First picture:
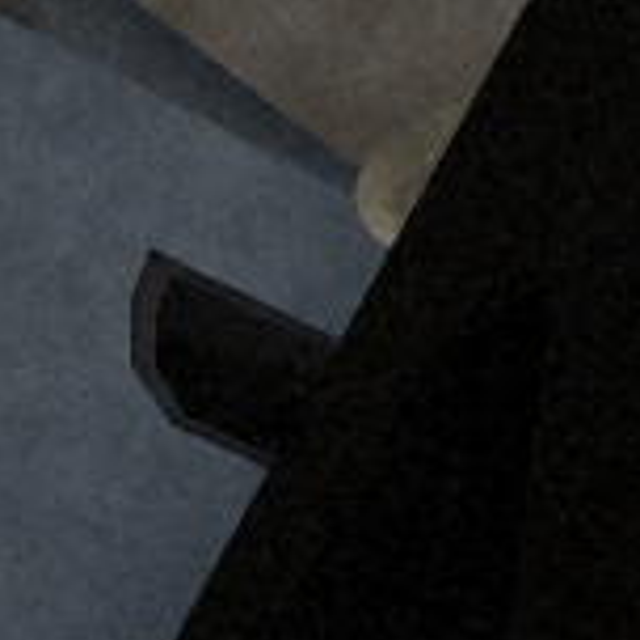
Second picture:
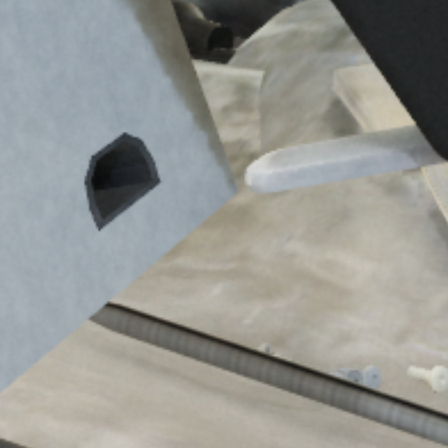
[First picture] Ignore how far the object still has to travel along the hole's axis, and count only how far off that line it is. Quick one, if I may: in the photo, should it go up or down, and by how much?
Down, 3 mm

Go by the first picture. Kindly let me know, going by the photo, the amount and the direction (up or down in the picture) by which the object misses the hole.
Up, 3 mm

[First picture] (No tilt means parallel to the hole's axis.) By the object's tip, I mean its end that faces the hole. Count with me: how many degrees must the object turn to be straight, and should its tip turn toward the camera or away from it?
4 degrees, toward the camera.

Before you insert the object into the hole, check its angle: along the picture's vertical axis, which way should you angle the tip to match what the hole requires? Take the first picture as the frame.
Up
